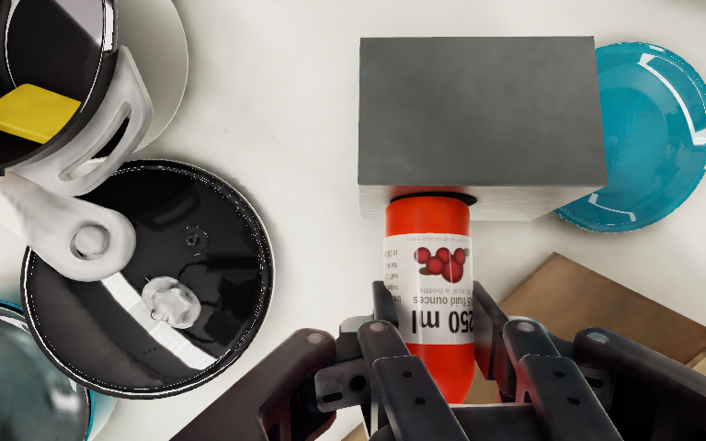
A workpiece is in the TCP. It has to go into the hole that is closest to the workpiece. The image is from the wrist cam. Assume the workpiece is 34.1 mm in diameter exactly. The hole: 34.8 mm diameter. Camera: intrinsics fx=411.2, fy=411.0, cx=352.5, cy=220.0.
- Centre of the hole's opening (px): (432, 202)
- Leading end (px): (426, 203)
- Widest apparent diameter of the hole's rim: 88 px
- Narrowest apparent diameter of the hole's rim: 19 px
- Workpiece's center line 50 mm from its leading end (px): (428, 331)
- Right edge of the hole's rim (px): (477, 201)
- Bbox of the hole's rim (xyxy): [389, 191, 477, 210]
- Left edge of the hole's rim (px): (389, 203)
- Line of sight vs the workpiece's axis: 77 degrees
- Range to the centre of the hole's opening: 16.9 cm
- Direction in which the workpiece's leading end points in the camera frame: [0.01, -0.98, 0.18]
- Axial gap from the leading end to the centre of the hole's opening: 1 mm
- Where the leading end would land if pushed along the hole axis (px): (426, 202)
